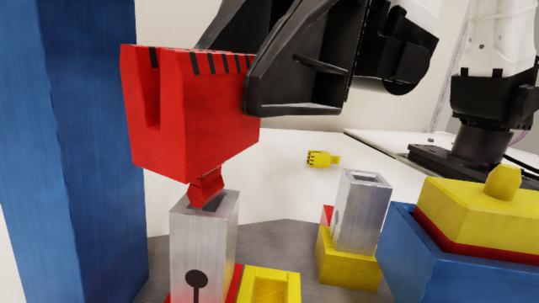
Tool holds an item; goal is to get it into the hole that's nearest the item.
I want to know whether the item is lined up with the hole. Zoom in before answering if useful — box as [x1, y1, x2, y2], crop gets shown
[120, 40, 300, 220]
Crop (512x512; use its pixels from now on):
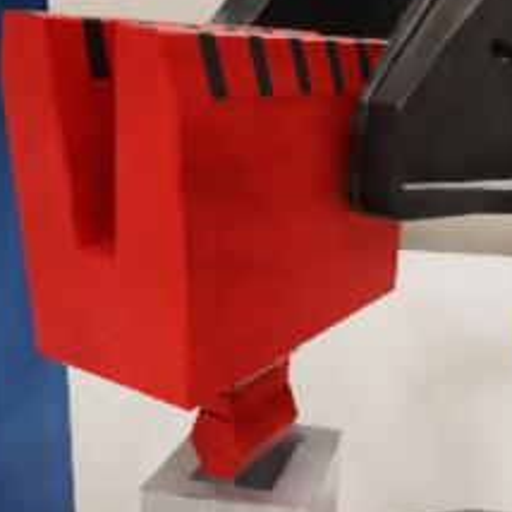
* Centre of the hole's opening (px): (252, 455)
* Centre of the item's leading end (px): (246, 454)
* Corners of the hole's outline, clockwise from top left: (233, 426), (303, 436), (274, 489), (193, 477)
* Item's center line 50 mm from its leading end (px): (243, 45)
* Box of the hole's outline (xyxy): [193, 426, 303, 489]
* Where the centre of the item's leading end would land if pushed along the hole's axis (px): (246, 467)
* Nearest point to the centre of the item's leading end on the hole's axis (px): (252, 442)

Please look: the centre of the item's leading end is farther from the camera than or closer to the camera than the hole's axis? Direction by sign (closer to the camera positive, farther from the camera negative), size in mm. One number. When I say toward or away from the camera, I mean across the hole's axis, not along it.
3.0

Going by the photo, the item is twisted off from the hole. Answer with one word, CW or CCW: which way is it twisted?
CW

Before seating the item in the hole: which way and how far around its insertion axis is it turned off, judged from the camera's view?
clockwise 20°

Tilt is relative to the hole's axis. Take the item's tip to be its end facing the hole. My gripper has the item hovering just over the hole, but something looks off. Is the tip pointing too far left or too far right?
Too far right.

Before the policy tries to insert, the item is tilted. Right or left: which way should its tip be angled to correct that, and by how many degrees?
Left, 2 degrees

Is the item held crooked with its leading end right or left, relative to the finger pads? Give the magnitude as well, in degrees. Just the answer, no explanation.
0°

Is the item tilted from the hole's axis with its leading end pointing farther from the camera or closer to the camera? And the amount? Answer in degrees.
Farther, 5°

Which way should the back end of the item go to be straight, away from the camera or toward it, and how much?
Away from the camera, 5 degrees.

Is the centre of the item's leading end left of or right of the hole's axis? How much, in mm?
Left, 0.8 mm

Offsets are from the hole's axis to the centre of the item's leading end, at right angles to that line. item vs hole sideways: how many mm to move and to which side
0.8 mm, right
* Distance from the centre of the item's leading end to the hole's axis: 3.1 mm
